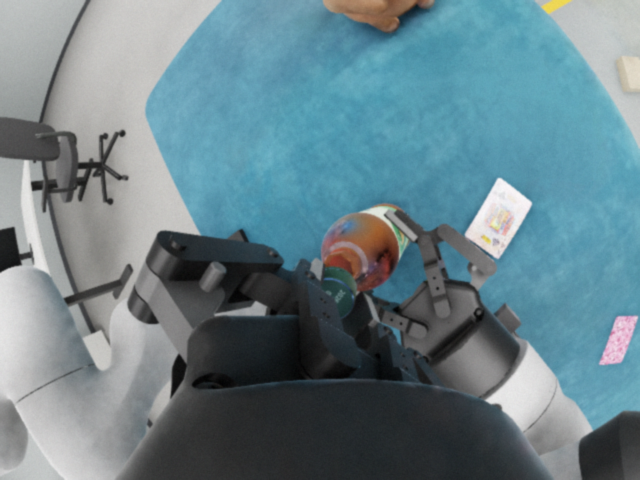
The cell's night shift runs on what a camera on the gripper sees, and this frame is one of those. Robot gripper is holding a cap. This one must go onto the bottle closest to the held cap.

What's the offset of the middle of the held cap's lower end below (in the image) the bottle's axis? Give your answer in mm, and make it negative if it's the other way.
7
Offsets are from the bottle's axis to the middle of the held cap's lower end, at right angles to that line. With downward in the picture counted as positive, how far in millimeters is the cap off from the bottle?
+7 mm
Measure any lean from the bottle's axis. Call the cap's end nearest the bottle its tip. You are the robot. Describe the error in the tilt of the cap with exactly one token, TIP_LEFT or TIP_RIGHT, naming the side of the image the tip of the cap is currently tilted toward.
TIP_LEFT
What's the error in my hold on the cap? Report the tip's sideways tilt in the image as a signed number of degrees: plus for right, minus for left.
-12°
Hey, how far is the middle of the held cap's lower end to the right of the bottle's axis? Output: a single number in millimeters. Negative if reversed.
2
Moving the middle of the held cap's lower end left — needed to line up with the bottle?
yes
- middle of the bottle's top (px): (338, 270)
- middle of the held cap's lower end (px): (333, 287)
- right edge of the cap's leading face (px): (356, 288)
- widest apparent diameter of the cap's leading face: 47 px
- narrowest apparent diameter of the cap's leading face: 41 px
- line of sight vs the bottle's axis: 25 deg
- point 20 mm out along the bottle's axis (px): (327, 279)
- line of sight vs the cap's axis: 28 deg
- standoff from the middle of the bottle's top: 15 mm
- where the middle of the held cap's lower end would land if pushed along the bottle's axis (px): (341, 280)
